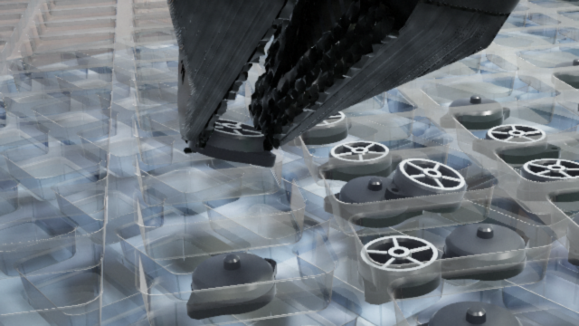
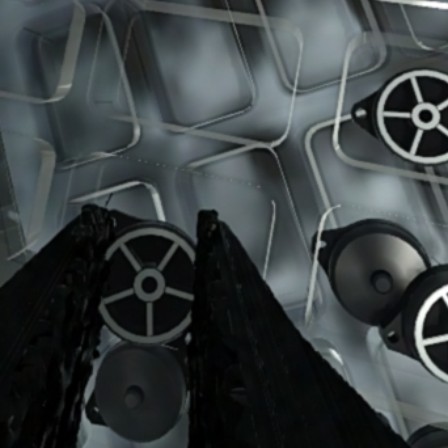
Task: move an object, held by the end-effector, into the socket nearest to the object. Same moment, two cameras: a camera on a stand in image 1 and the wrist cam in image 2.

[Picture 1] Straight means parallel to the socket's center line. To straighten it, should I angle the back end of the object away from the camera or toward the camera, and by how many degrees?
Toward the camera, 7 degrees

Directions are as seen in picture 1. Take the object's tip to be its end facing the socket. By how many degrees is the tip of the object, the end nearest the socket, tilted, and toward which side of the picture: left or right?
15° to the left

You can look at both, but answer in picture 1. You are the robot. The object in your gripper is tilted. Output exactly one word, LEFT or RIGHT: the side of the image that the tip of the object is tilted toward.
LEFT

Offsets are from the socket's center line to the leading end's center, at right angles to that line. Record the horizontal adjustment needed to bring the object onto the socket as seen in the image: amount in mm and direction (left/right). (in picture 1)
3 mm left

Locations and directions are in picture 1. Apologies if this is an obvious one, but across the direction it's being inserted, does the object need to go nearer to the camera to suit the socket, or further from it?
further

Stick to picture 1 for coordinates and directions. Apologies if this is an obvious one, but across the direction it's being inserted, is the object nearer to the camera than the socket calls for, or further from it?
nearer
